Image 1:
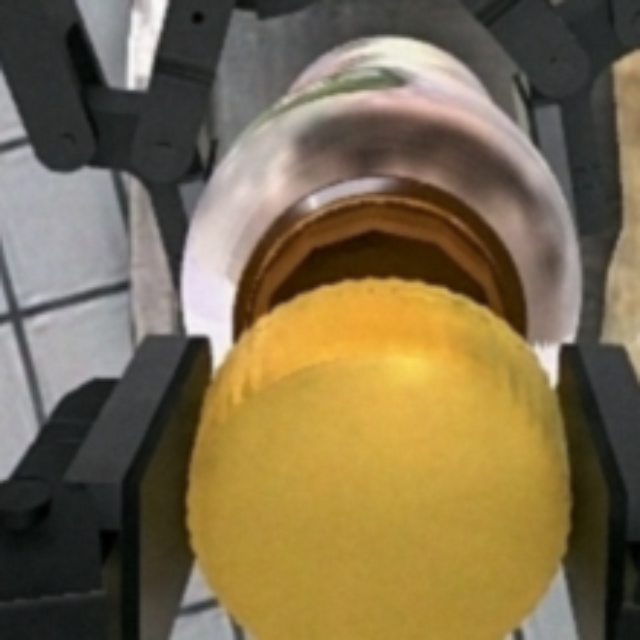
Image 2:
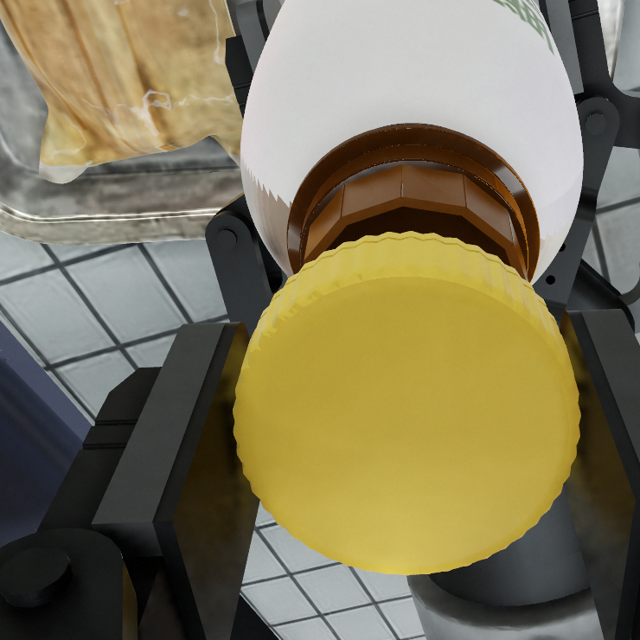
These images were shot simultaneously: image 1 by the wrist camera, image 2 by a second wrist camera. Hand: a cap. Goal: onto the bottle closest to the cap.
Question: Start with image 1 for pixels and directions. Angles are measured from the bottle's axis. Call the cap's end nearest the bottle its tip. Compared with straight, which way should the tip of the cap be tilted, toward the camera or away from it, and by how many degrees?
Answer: Away from the camera, 15.7°
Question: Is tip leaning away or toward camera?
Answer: toward
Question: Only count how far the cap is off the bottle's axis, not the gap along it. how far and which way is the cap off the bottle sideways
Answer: 1 mm right
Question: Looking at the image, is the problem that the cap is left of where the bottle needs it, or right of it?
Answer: It's right of it.
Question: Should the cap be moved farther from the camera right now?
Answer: No
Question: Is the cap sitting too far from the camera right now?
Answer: Yes
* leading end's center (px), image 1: (381, 442)
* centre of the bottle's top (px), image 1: (378, 354)
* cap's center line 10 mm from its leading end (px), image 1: (379, 501)
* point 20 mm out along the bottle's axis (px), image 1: (377, 403)
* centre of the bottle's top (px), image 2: (414, 303)
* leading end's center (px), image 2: (409, 389)
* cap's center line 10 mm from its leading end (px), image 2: (409, 425)
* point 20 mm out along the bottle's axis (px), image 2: (415, 391)
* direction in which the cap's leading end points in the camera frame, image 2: [-0.06, -0.45, 0.89]
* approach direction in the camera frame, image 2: [-0.05, -0.68, 0.73]
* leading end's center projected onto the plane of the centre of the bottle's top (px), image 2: (409, 284)
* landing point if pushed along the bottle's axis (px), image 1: (383, 380)
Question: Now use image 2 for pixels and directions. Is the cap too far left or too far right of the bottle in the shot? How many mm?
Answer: Left, 1 mm
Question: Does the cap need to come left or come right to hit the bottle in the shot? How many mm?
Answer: Right, 1 mm
